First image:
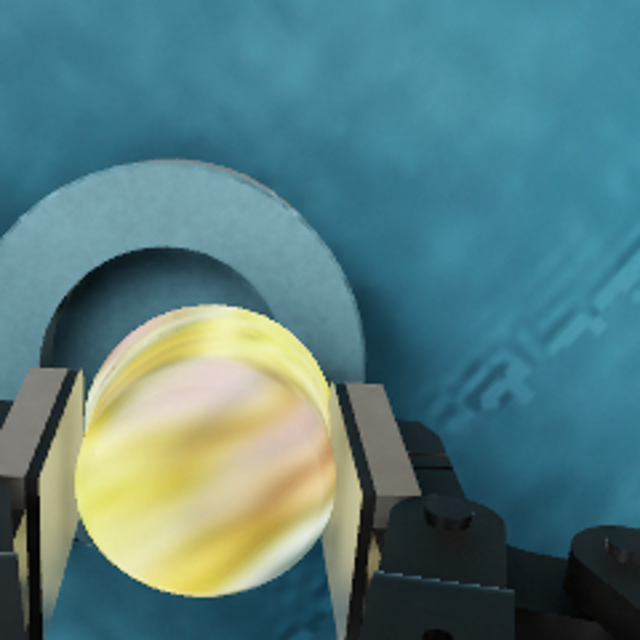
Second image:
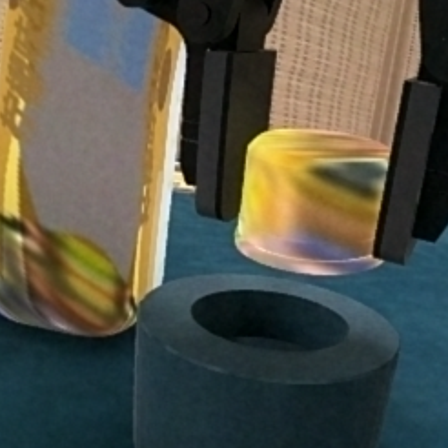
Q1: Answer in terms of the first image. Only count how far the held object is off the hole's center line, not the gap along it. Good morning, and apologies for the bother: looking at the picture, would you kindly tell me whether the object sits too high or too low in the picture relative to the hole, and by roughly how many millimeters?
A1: Too low, by 3.2 mm
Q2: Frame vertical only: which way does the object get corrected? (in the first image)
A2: Toward the top
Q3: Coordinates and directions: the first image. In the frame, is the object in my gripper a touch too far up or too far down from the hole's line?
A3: down
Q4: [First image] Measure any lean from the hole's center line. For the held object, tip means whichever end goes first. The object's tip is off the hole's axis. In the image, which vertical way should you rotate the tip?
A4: Down
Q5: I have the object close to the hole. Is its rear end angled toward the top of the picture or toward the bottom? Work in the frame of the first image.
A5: Bottom
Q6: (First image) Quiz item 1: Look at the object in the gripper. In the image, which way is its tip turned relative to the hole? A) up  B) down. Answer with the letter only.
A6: A
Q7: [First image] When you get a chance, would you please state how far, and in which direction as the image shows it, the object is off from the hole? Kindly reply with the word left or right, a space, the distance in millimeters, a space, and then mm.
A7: right 8.0 mm
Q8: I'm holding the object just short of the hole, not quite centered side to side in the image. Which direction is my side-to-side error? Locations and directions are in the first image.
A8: Rightward.
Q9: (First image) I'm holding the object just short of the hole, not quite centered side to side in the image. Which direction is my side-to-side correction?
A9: Leftward.
